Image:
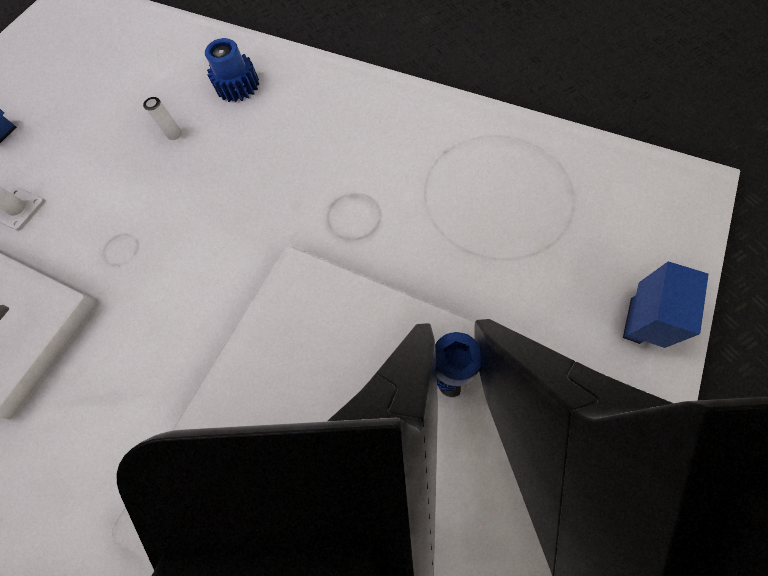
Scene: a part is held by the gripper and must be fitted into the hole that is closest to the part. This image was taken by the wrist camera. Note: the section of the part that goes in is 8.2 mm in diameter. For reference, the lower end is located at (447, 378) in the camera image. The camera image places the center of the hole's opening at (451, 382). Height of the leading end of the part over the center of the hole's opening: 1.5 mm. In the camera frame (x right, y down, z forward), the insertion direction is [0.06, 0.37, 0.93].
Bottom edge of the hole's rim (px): (452, 397)
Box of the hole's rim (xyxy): [437, 368, 466, 396]
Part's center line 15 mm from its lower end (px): (452, 367)
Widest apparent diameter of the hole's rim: 29 px
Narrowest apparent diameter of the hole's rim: 27 px
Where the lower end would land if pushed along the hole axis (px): (446, 379)
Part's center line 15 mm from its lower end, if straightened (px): (452, 370)
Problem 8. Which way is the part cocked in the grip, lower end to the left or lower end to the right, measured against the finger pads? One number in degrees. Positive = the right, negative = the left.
-2.0
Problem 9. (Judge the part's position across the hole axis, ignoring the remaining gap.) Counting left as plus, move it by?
-1.5 mm
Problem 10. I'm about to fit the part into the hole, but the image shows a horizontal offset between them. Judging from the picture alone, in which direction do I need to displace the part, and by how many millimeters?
Right, 1.5 mm.
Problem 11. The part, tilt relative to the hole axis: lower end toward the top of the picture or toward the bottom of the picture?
Down
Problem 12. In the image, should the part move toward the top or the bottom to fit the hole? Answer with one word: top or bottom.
bottom
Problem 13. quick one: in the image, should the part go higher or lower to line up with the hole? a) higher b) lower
b
